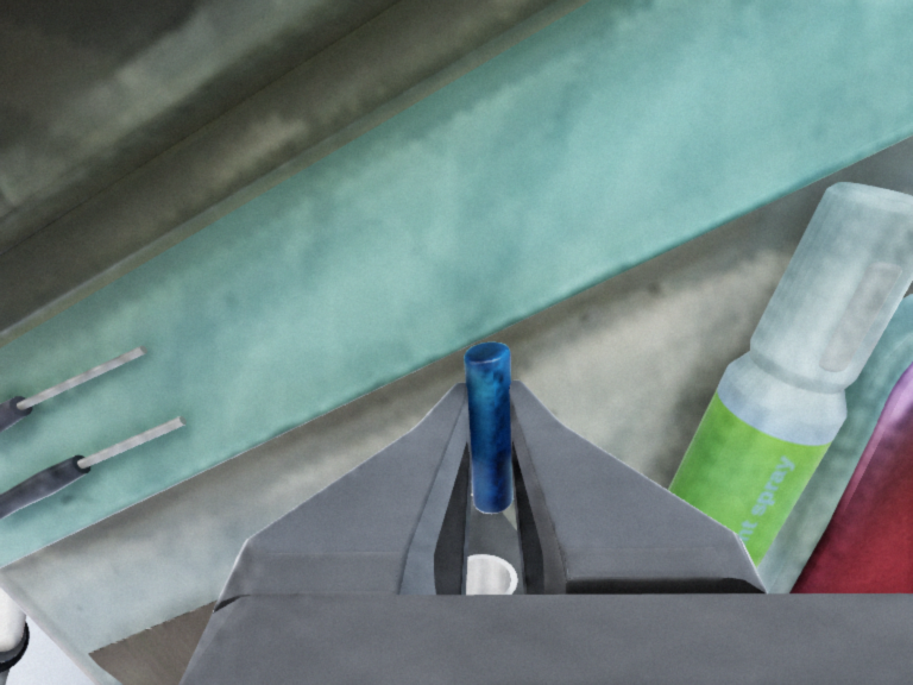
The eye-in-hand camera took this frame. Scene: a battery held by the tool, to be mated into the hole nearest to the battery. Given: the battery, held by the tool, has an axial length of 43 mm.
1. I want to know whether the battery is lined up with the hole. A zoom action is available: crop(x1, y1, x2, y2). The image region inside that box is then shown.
crop(300, 300, 650, 650)
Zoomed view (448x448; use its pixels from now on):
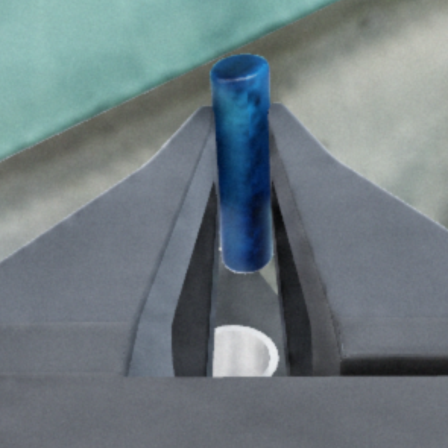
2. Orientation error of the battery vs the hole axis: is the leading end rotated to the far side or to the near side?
Far side
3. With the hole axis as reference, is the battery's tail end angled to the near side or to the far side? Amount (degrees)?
5° to the near side
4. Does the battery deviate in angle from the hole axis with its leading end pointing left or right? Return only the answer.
Right
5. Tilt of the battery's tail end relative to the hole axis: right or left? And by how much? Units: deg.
3° left
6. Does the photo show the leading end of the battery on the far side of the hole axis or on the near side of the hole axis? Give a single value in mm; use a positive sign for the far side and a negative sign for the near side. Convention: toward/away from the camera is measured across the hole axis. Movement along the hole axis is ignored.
2.6
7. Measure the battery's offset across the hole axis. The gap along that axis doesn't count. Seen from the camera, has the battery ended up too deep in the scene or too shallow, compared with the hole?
Too deep
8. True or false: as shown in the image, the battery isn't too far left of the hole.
True
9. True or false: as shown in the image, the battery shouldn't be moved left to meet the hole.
False
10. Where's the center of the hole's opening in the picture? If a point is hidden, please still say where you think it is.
(231, 357)
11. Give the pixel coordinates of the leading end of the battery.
(247, 257)
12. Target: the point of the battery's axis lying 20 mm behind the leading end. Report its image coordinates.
(243, 174)
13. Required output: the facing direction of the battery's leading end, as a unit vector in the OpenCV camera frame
[0.07, 0.90, 0.42]
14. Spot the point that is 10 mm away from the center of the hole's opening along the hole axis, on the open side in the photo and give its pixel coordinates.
(231, 317)
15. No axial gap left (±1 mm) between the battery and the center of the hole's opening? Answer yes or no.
No
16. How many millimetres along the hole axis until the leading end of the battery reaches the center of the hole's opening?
22.6 mm
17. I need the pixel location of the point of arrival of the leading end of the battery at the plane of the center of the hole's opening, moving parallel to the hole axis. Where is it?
(246, 348)
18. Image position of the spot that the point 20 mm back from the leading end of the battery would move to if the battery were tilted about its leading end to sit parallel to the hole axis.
(248, 168)
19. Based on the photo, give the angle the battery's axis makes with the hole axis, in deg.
6
